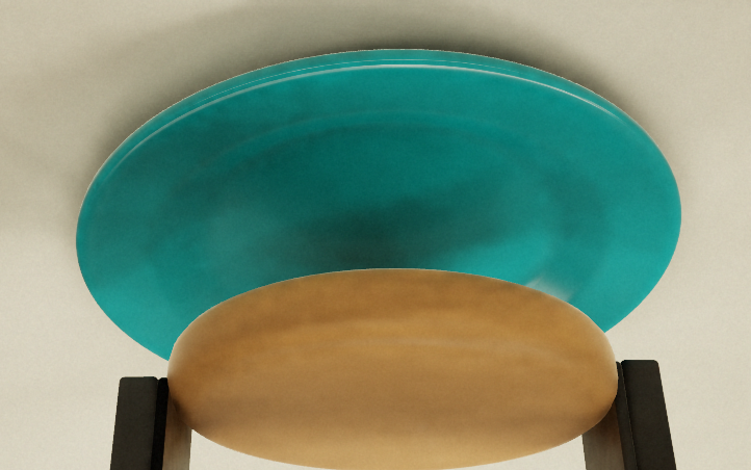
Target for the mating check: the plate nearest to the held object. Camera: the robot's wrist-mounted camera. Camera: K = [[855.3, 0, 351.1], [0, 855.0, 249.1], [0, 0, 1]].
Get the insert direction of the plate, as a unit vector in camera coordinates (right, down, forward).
[-0.03, -0.82, 0.57]
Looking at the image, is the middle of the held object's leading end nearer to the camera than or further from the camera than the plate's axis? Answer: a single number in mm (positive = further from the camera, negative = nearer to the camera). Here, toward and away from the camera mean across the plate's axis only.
-6.5
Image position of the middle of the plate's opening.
(381, 278)
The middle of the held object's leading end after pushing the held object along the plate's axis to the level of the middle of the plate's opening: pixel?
(382, 257)
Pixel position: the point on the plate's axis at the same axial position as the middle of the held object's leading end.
(387, 376)
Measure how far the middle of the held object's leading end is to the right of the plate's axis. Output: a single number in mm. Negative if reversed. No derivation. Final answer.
+0.5
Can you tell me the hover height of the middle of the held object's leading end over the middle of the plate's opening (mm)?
18.6 mm
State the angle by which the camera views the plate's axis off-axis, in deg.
57.4°
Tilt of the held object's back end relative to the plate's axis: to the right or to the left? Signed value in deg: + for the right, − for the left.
-2.7
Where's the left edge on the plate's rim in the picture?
(119, 294)
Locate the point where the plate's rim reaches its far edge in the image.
(388, 392)
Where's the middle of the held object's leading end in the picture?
(389, 357)
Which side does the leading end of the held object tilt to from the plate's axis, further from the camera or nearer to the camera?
nearer
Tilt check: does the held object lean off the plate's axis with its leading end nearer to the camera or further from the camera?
nearer
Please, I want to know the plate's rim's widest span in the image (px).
546 px
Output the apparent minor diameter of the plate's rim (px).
302 px
